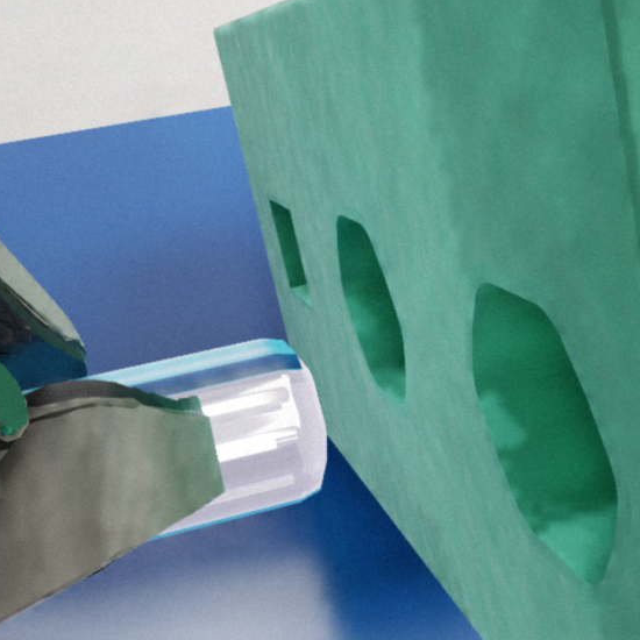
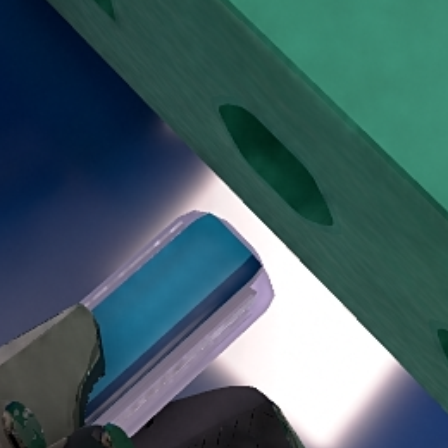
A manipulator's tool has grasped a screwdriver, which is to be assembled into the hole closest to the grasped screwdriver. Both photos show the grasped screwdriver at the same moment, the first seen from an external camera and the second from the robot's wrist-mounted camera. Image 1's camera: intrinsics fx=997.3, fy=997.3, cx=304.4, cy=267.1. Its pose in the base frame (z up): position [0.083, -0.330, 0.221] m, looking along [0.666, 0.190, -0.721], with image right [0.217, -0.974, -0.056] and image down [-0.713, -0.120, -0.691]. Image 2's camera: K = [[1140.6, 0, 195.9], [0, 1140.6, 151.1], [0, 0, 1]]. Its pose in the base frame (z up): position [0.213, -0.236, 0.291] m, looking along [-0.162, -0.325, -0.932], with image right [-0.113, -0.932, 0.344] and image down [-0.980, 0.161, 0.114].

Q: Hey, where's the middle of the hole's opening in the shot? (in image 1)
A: x=369, y=308

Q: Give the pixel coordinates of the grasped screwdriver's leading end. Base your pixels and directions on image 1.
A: x=314, y=410

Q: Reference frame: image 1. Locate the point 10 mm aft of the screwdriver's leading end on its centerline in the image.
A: x=245, y=427

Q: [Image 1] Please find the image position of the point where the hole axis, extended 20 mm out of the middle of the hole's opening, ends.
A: x=237, y=347

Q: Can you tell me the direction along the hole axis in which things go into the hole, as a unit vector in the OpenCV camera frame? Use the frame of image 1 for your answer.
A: [0.95, -0.27, 0.18]

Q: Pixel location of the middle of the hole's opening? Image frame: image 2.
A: x=274, y=165

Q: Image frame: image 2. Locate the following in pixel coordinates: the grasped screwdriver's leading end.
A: x=241, y=246

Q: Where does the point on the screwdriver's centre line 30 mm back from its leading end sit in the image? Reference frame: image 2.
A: x=115, y=359

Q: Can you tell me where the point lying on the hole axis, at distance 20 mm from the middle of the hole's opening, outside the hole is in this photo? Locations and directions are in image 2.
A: x=189, y=241

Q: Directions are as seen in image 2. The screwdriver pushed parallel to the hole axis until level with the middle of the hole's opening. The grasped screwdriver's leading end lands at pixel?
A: x=290, y=201

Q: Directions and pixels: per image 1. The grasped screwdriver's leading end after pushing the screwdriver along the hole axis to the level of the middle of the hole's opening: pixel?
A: x=394, y=386

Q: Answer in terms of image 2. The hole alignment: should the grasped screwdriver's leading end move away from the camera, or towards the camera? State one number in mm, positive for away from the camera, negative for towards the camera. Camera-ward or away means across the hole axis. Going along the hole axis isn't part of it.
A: -9.6

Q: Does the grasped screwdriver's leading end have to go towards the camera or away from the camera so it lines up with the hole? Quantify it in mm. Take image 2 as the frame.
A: towards, 9.6 mm

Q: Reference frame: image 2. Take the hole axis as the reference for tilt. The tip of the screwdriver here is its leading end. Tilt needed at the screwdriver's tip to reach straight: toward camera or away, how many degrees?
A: Toward, 4°

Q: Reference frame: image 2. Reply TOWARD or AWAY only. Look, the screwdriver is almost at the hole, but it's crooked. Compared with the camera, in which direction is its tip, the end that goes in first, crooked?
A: AWAY

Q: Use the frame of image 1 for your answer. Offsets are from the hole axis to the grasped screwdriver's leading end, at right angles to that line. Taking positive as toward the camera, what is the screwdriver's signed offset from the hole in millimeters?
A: +0.9 mm
